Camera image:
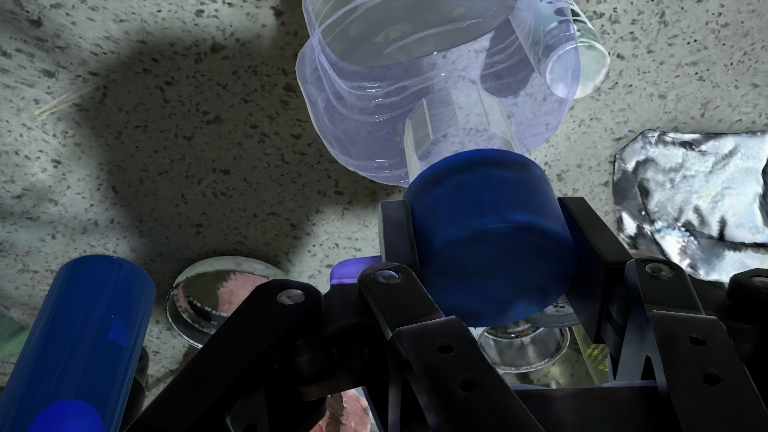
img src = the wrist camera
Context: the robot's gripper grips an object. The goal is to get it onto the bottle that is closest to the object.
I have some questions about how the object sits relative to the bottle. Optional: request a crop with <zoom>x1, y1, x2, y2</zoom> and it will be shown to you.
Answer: <zoom>240, 20, 570, 350</zoom>
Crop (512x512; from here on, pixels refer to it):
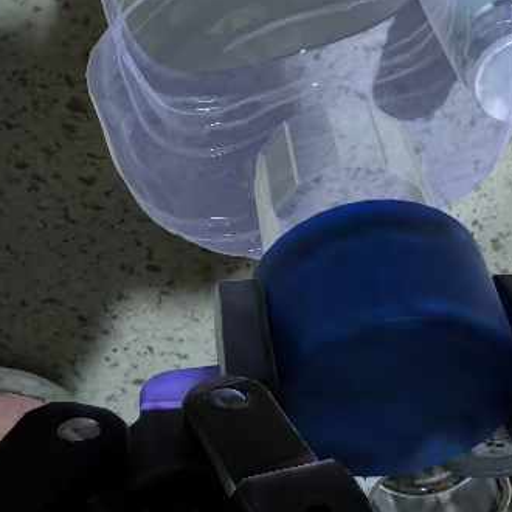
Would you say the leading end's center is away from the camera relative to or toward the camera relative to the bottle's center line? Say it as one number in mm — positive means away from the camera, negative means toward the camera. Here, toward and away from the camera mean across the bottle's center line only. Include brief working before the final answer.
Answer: Leading end at [363, 285], bottle at [350, 235]
Gap along the axis ≈ 26.7 mm
Pushed straight on, it lands at [341, 198]
Its miss has a component of 38.2 px toward the camera
Scale that way ≈ 3.97 px/mm
Offset = 38.2 / 3.97 = 9.6 mm
Answer: -9.6
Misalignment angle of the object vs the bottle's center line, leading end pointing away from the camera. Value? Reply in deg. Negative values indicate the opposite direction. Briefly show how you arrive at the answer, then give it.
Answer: If it were straight, the object would be seen about 42° from end-on
It's seen about 48° from end-on
Its tail end leans 48 - 42 = 6° away from the camera, so its leading end points toward the camera
Answer: -6
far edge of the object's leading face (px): [382, 357]
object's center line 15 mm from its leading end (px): [379, 350]
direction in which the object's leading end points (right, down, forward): [-0.08, -0.73, 0.68]
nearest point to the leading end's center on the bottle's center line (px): [373, 324]
